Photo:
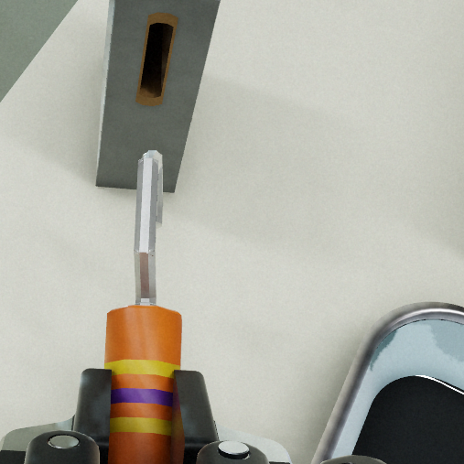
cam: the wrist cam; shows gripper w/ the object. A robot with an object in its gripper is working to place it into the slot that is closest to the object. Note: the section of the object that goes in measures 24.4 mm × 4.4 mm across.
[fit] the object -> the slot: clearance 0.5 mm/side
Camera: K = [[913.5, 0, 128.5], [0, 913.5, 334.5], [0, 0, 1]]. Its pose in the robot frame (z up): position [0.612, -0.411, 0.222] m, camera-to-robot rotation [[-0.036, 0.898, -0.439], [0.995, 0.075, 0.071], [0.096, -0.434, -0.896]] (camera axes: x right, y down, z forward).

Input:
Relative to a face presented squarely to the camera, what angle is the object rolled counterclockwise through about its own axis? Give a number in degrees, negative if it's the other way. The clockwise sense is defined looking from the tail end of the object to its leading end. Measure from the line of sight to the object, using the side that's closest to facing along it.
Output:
+4
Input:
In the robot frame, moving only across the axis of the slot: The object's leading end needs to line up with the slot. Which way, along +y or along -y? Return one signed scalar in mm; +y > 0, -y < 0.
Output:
+0.1
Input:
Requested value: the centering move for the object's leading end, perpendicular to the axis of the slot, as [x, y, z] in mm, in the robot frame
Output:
[0.0, 0.1, -0.4]
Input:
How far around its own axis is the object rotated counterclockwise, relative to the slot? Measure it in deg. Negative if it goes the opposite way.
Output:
+9
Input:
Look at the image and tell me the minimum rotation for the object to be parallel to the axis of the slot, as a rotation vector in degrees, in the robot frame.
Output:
[0, -12, 0]
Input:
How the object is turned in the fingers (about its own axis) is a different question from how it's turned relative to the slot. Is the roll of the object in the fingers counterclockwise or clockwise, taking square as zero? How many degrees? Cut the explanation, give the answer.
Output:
7 degrees counterclockwise
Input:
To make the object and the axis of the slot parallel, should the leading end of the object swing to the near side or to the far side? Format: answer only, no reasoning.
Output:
Far side
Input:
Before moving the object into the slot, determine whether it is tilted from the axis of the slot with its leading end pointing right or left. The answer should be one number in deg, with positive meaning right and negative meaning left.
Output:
+1
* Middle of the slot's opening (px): x=155, y=62
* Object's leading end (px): x=152, y=150
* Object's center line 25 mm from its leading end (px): x=148, y=255
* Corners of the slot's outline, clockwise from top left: x=150, y=21, x=174, y=24, x=160, y=98, x=138, y=96
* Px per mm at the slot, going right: 4.2
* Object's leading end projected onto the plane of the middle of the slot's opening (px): x=155, y=61
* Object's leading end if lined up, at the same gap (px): x=152, y=152
